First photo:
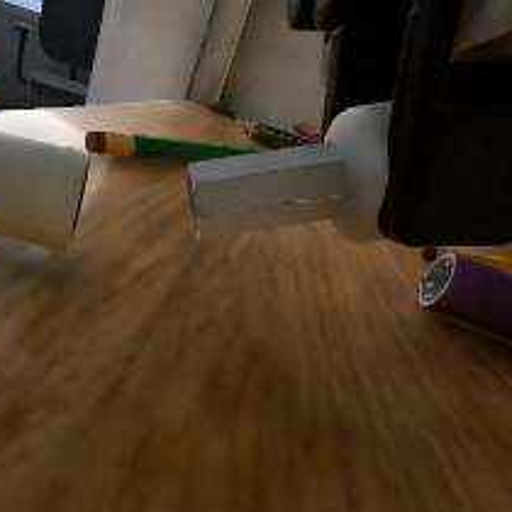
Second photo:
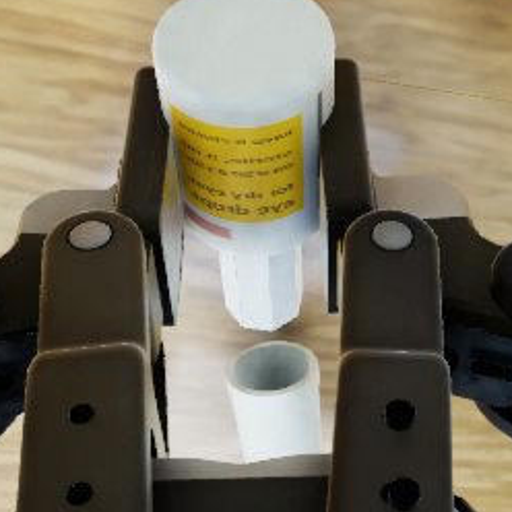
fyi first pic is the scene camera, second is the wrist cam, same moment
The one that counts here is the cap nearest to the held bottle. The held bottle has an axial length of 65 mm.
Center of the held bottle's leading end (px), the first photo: (192, 202)
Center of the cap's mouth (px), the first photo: (79, 204)
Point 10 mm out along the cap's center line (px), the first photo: (131, 217)
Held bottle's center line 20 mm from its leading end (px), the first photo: (296, 186)
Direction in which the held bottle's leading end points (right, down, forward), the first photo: [-0.99, 0.15, 0.01]
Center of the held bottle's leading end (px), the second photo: (264, 298)
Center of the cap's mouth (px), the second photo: (271, 367)
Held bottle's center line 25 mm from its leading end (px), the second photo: (257, 216)
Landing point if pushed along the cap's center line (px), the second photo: (276, 383)
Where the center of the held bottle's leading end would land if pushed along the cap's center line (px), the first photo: (86, 173)
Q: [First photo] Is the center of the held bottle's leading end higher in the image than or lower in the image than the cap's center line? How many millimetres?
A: 5.7 mm higher
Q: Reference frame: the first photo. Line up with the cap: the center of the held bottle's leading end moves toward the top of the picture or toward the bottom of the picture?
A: Down
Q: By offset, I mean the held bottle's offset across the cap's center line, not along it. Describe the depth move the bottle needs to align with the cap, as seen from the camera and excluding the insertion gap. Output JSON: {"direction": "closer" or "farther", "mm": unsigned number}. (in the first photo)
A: {"direction": "farther", "mm": 1.8}
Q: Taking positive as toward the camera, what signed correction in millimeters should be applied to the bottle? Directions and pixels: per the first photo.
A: -1.8 mm
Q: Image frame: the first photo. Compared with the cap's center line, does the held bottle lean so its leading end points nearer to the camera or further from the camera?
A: Further
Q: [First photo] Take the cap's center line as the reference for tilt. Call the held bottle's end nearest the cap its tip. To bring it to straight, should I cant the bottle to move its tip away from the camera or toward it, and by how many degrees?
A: Tip toward the camera, 7°
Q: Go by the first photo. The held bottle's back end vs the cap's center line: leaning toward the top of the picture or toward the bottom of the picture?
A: Up
